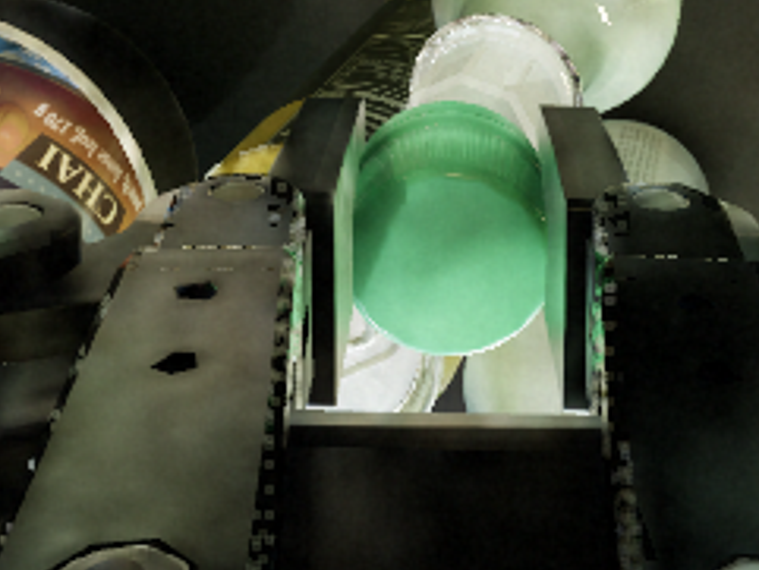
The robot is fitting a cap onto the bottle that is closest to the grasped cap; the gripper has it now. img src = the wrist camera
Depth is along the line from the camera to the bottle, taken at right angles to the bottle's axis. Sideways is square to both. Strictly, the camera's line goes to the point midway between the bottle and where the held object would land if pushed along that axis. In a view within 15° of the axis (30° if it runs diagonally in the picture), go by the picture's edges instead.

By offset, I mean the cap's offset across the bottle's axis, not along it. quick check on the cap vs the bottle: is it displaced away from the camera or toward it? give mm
away from the camera, 1.5 mm

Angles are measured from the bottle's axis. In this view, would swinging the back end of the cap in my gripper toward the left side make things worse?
No
